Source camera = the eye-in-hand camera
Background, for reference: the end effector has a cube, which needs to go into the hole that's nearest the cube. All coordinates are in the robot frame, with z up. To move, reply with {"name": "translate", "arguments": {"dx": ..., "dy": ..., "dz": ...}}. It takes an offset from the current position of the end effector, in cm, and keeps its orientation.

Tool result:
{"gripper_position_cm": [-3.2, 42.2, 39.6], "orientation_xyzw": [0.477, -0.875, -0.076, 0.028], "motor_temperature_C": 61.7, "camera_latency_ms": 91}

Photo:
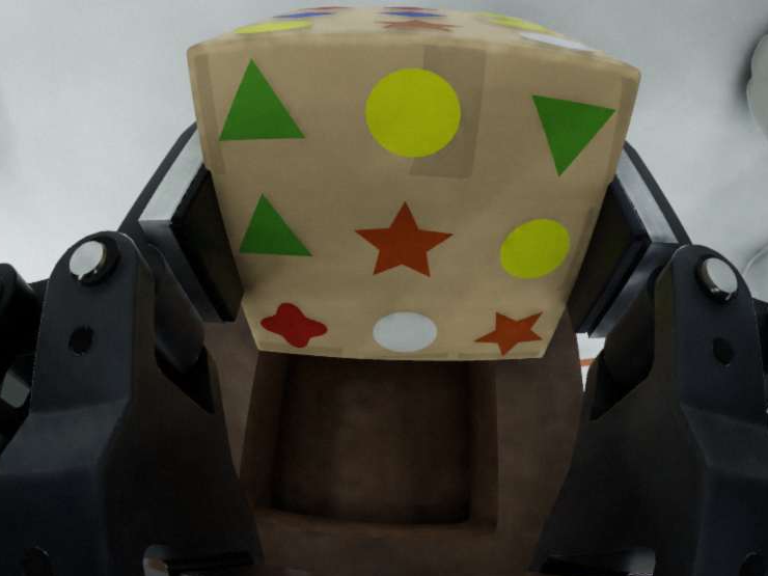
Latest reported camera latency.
91 ms
